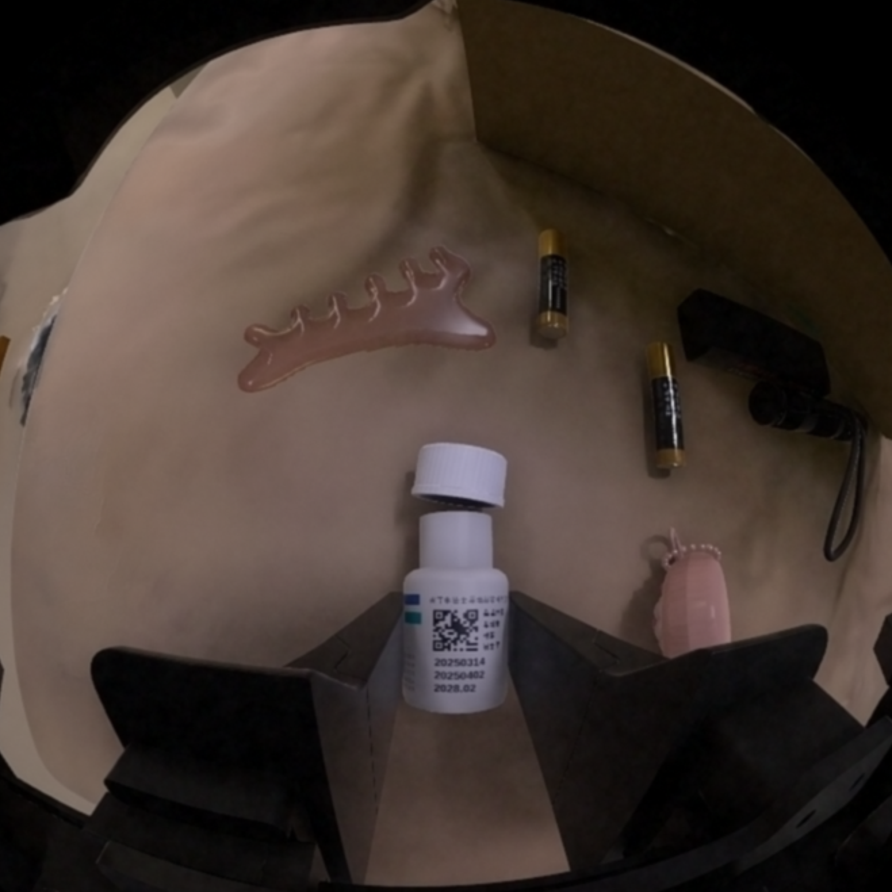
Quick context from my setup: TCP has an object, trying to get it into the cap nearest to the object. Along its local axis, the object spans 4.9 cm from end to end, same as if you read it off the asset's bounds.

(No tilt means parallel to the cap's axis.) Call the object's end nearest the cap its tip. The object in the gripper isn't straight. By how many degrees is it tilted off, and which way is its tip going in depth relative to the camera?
8°, tip away from the camera
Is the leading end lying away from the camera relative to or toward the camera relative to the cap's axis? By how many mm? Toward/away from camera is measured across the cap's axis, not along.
Unclear from this view: somewhere between 4 mm toward and 12 mm away. A closer look or another angle would help.
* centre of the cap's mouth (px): [457, 501]
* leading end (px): [455, 518]
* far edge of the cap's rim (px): [456, 504]
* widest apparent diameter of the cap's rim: 79 px
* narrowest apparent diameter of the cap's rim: 8 px
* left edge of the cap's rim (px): [418, 495]
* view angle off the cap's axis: 85 degrees
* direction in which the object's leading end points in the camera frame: [0.01, -0.98, 0.19]
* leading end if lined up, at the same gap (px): [454, 518]
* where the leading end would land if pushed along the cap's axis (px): [458, 501]
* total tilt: 12 degrees
